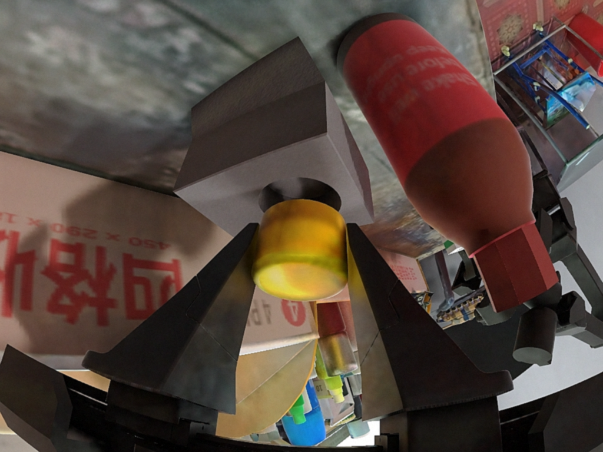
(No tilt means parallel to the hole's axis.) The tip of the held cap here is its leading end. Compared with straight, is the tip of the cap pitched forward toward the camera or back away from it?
The tip is pitched back away from the camera.
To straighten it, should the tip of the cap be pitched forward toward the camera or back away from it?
The tip should be pitched forward toward the camera.
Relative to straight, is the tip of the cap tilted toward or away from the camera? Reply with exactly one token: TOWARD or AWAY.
AWAY
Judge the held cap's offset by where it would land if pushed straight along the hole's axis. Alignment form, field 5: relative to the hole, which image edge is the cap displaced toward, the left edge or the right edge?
Right edge
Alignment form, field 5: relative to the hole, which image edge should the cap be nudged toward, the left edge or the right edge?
Left edge
